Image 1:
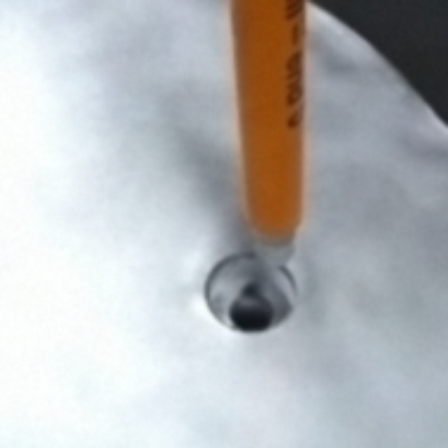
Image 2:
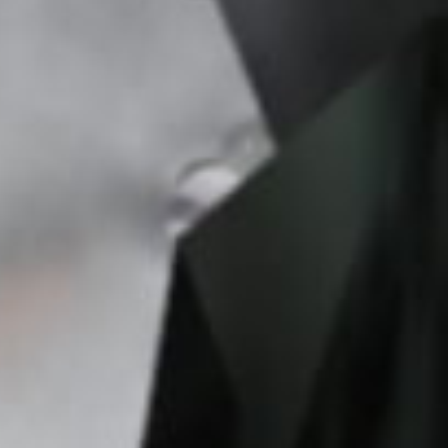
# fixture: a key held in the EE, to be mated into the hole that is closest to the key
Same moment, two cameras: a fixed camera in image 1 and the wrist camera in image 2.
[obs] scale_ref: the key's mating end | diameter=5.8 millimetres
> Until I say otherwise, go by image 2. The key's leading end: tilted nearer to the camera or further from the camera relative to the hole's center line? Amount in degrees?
2° further
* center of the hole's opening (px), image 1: (251, 292)
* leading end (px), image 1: (275, 255)
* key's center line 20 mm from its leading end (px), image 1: (273, 175)
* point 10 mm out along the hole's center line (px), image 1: (251, 259)
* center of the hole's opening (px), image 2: (225, 224)
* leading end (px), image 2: (237, 156)
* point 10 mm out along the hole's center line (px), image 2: (294, 176)
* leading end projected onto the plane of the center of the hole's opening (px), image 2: (200, 181)
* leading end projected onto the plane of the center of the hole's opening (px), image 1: (275, 273)
